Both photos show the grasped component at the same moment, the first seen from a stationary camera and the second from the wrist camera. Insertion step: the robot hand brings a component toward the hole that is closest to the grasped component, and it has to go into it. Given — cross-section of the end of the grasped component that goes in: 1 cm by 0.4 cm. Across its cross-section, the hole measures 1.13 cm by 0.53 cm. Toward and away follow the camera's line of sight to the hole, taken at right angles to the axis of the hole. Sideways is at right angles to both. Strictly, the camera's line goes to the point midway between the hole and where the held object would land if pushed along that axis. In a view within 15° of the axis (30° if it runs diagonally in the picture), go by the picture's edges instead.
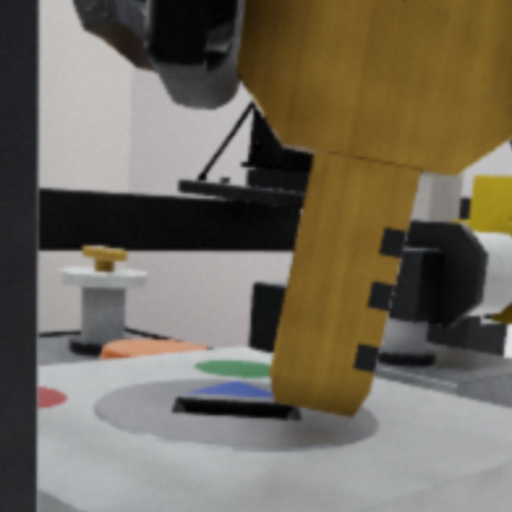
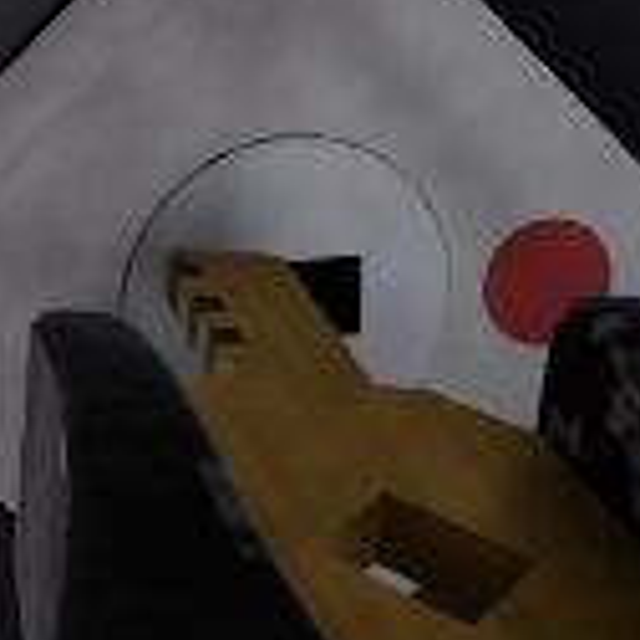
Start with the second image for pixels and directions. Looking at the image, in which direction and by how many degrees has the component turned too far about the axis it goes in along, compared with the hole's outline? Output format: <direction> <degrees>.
clockwise 5
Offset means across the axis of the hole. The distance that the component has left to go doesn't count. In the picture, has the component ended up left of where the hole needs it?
Yes
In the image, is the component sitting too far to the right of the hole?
No
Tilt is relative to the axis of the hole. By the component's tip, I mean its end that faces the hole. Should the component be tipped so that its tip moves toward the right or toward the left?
Its tip should move toward the left.
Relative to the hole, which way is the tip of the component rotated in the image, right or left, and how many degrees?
Right, 6 degrees
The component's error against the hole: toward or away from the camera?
Toward
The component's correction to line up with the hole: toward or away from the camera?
Away
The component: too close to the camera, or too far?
Too close
